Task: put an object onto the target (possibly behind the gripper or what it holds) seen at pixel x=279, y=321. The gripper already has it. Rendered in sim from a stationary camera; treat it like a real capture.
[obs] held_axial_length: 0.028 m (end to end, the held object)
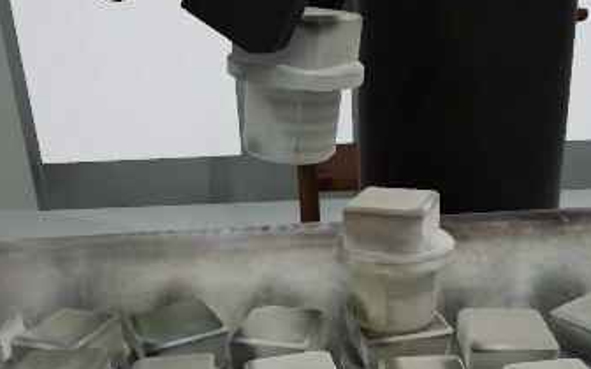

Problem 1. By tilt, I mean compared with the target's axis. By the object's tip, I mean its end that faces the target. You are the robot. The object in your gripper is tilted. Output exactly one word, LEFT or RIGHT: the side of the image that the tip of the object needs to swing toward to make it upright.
RIGHT

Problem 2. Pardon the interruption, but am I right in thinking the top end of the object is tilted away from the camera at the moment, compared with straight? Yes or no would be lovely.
No

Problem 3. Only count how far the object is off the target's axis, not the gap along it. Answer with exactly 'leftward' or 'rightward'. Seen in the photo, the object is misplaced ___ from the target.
rightward

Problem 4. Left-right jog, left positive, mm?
5 mm
